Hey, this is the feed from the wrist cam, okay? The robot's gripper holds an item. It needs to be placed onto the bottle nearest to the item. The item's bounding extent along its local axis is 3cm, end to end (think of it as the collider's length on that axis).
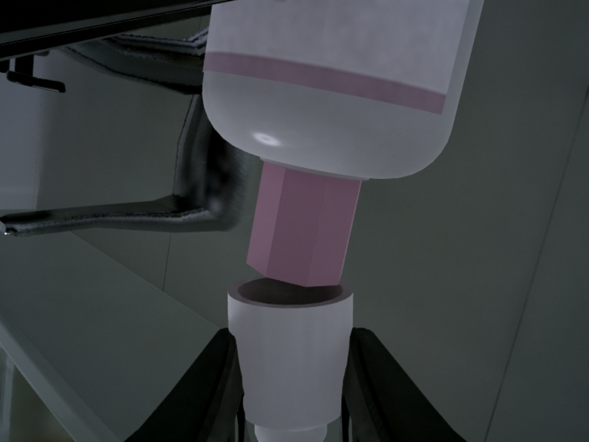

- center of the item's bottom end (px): x=290, y=289
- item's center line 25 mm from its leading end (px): x=290, y=412
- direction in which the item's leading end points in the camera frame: [0.00, -0.99, -0.14]
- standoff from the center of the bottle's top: 4.0 mm
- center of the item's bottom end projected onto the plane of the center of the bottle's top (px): x=294, y=269

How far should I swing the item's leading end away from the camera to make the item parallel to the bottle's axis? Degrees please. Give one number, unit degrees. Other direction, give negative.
-3

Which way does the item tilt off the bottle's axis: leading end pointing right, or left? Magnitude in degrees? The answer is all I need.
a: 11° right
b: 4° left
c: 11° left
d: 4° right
c

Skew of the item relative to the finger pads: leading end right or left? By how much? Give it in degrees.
0°
